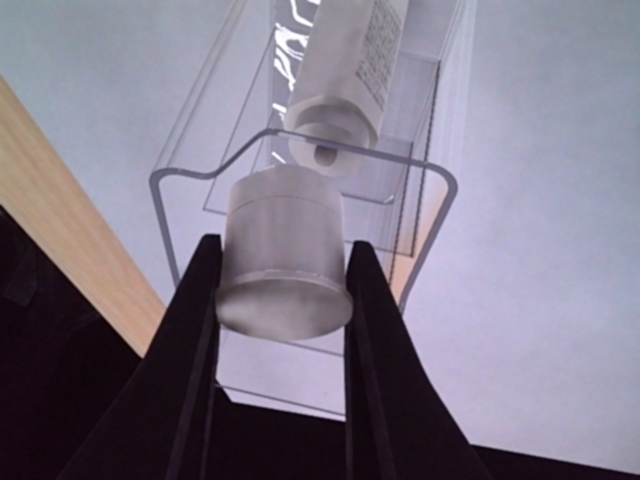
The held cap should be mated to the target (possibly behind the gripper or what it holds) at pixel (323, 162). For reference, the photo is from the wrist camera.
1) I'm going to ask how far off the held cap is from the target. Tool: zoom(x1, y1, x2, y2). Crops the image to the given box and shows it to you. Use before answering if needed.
zoom(140, 30, 460, 350)
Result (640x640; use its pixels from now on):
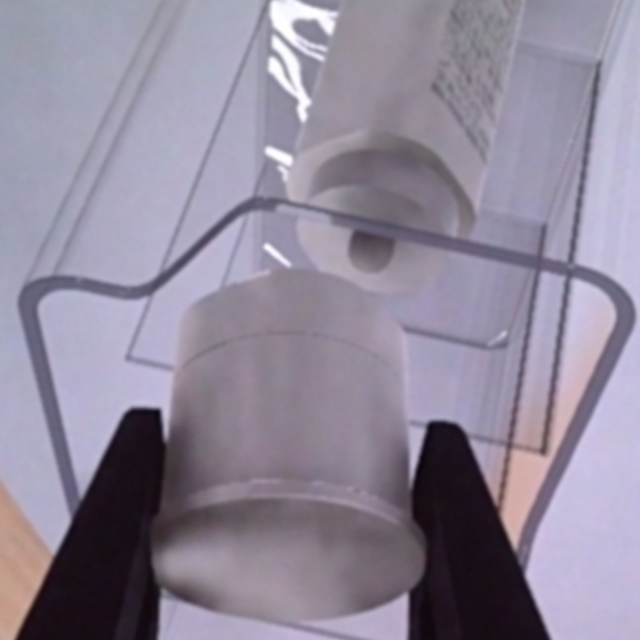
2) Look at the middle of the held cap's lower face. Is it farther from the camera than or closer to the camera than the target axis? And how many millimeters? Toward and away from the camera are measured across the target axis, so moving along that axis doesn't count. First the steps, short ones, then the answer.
Leading end at (292, 342), target at (366, 265)
Gap along the axis ≈ 19.1 mm
Pushed straight on, it lands at (332, 210)
Its miss has a component of 43.4 px closer to the camera
Scale that way ≈ 5.57 px/mm
Offset = 43.4 / 5.57 = 7.8 mm
So: Closer, 7.8 mm
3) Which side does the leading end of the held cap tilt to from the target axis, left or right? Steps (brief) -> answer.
Leading end at (292, 342)
20 mm back along its center line: (286, 508)
If it were straight, that would be at (243, 503)
The difference has a component of 43.0 px right
At about 10.32 px/mm, that's 43.0 / 10.32 = 4.2 mm
Its back end leans asin(4.2 / 20) = 12° that way, so its leading end points left
So: Left
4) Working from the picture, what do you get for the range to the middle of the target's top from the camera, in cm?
14.6 cm
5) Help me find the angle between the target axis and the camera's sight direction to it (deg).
51°
